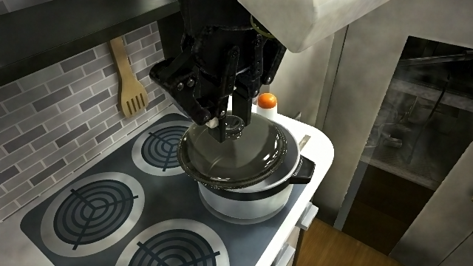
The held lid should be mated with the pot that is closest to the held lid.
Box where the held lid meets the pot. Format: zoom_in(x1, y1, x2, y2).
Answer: zoom_in(130, 16, 380, 266)
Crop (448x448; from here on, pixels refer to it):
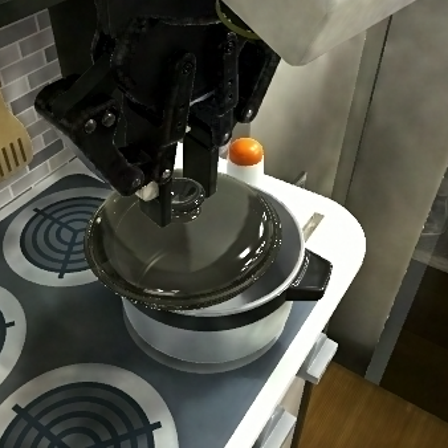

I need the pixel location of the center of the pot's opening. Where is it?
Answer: (206, 235)

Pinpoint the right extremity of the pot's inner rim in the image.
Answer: (299, 233)

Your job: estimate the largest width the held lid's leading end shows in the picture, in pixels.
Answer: 179 px

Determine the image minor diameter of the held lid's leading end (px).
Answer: 124 px

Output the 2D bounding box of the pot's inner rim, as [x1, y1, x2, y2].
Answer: [115, 178, 299, 309]

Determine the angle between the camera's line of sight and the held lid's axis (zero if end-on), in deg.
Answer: 47°

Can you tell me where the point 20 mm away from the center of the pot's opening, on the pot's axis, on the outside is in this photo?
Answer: (206, 212)

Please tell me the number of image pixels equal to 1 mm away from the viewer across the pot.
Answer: 1.1

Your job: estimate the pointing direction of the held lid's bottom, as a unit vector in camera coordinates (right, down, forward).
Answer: [0.06, 0.77, 0.64]

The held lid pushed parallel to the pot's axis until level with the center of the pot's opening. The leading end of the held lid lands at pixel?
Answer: (183, 249)

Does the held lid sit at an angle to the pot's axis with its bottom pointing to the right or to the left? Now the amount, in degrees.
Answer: right, 2°

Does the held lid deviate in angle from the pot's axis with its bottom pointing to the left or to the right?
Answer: right

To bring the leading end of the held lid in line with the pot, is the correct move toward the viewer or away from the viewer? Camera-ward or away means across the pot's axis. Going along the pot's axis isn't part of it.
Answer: away

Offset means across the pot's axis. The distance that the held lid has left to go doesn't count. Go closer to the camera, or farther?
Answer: Farther.

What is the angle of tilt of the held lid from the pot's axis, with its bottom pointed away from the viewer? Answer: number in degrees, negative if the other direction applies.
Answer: -1
